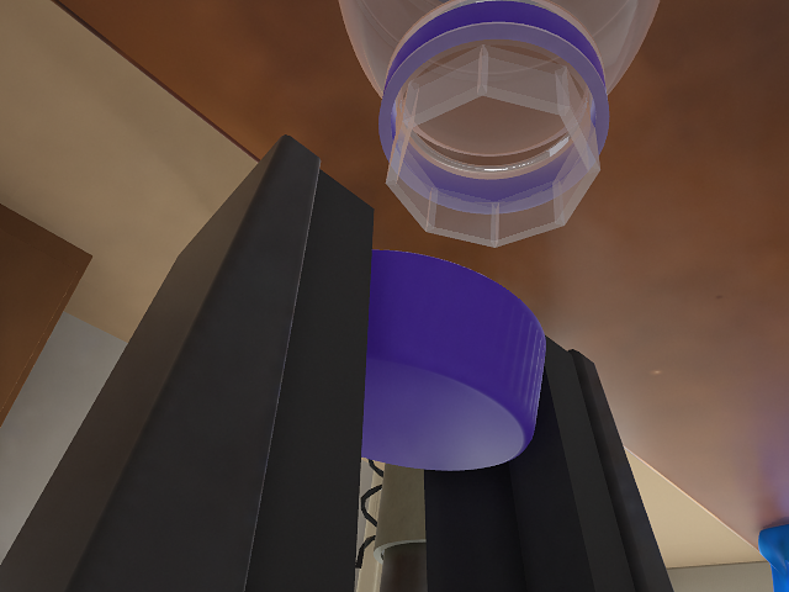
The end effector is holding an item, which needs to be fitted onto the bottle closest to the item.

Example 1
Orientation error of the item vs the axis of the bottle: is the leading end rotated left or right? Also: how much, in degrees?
right, 5°
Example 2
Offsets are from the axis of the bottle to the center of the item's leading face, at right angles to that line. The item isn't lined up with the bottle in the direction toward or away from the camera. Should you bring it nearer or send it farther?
Nearer
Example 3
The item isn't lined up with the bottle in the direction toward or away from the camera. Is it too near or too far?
Too far
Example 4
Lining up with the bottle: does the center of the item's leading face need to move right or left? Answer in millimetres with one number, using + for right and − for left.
8
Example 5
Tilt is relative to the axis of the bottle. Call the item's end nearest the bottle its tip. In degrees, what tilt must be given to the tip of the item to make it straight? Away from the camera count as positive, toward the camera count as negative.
+3°
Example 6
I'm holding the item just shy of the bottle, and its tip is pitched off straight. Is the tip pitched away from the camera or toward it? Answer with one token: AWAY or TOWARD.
TOWARD
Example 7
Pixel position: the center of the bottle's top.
(488, 176)
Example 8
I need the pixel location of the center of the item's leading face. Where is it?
(409, 332)
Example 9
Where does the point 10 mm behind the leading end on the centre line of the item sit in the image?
(393, 407)
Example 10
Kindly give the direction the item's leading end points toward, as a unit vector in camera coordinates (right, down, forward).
[0.20, -0.82, 0.54]
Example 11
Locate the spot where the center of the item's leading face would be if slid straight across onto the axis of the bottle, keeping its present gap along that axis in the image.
(484, 296)
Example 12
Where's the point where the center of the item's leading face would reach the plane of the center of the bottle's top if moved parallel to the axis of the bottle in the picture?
(423, 219)
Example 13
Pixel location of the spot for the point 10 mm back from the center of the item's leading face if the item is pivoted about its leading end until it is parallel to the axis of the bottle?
(400, 406)
